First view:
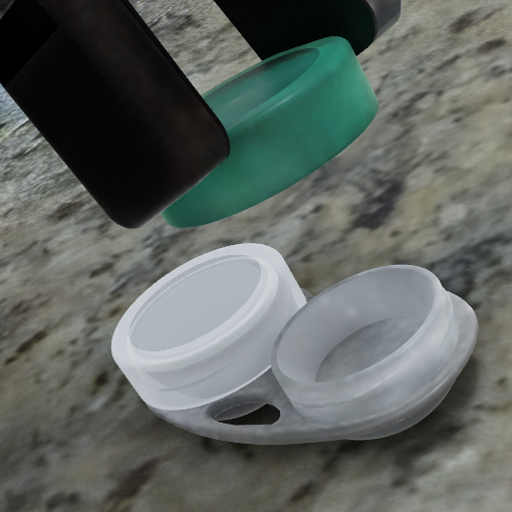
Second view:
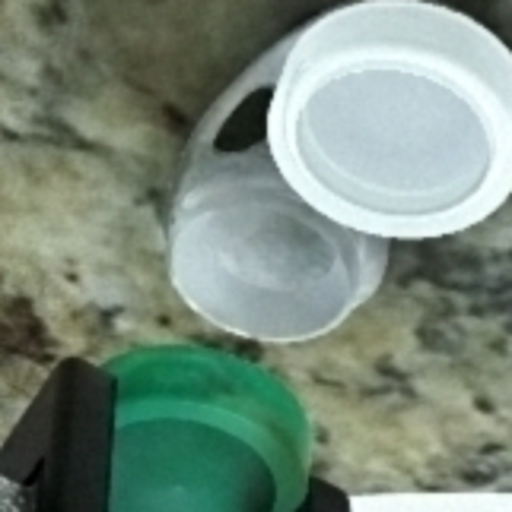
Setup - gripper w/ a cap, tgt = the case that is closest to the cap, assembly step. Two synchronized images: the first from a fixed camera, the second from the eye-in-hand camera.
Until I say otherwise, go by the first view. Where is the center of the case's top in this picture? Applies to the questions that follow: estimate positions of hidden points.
(353,323)
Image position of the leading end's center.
(271,162)
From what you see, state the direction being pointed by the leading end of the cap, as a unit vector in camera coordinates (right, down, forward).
[0.45, 0.76, 0.46]
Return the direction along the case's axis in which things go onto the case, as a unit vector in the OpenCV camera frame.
[0.41, 0.70, 0.59]
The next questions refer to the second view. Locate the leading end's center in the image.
(189,431)
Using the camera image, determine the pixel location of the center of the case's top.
(259,274)
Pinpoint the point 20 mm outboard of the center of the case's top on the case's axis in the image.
(223,381)
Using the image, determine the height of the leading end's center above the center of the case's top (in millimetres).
28 mm
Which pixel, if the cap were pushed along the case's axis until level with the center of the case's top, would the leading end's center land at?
(241,280)
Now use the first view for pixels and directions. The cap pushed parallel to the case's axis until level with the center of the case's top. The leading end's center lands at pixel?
(363,329)
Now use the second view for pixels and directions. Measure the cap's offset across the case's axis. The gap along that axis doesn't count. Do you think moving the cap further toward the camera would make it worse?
No
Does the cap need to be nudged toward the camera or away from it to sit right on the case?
Toward it
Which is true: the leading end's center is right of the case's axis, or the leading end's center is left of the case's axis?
Left
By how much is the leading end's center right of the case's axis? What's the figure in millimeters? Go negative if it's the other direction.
-2
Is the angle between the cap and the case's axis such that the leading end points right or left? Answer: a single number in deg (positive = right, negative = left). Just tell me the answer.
-7
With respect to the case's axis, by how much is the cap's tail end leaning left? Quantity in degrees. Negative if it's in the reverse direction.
-7
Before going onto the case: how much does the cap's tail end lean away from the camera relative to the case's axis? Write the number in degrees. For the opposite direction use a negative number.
-5
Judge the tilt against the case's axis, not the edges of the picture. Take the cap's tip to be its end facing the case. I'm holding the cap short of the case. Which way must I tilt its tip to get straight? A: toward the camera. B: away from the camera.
A
